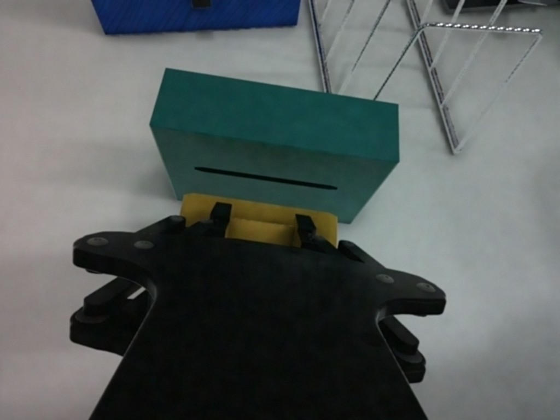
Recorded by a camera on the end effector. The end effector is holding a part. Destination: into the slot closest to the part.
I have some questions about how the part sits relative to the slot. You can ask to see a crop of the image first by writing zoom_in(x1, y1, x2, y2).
zoom_in(110, 10, 410, 310)
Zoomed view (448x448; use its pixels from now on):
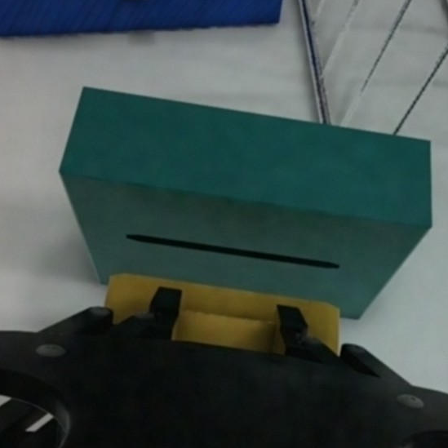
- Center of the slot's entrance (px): [233, 251]
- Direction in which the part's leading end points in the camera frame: [0.09, -0.88, 0.46]
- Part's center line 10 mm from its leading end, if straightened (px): [223, 320]
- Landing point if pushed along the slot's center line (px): [234, 241]
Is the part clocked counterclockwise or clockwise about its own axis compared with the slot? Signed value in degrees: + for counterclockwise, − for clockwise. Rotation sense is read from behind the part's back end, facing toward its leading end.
-2
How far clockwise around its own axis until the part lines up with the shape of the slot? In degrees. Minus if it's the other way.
-2
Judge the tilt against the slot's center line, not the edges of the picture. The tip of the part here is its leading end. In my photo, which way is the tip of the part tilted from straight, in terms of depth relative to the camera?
Away from the camera
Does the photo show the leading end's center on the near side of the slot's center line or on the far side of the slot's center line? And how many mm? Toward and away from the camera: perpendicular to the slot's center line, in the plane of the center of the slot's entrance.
7.4 mm to the near side
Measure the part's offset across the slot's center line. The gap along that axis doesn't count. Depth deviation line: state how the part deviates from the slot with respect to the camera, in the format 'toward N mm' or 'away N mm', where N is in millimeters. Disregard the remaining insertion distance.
toward 7.4 mm
